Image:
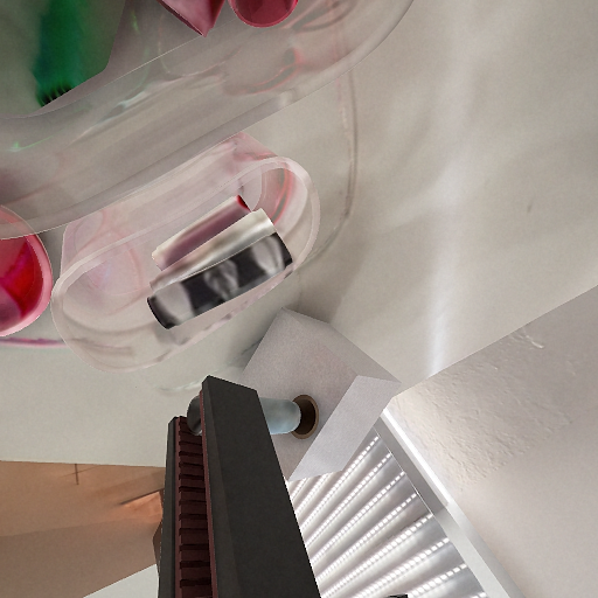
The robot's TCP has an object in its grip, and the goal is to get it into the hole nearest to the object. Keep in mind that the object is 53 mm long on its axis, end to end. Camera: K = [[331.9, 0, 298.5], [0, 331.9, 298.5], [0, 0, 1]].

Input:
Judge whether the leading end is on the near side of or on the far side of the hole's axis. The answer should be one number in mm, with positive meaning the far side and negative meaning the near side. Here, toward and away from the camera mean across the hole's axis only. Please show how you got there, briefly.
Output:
Leading end at [290, 416], hole at [302, 416]
Gap along the axis ≈ 4.1 mm
Pushed straight in, it lands at [295, 416]
Its miss has a component of 6.7 px to the far side
Scale that way ≈ 1.56 px/mm
Offset = 6.7 / 1.56 = 4.3 mm
So: 4.3
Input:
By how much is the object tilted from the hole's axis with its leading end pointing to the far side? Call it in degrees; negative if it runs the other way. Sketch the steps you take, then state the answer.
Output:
Leading end at [290, 416]
50 mm back along its center line: [204, 414]
If it were straight, that would be at [203, 416]
The difference has a component of 0.3 px to the near side
At about 1.59 px/mm, that's 0.3 / 1.59 = 0.2 mm
Its back end leans asin(0.2 / 50) = 0° that way
So: 0
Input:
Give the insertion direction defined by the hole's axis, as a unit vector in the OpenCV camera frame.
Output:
[0.64, 0.26, 0.73]
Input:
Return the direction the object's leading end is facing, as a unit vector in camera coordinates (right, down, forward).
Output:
[0.63, 0.27, 0.73]
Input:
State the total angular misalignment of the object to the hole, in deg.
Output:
1°
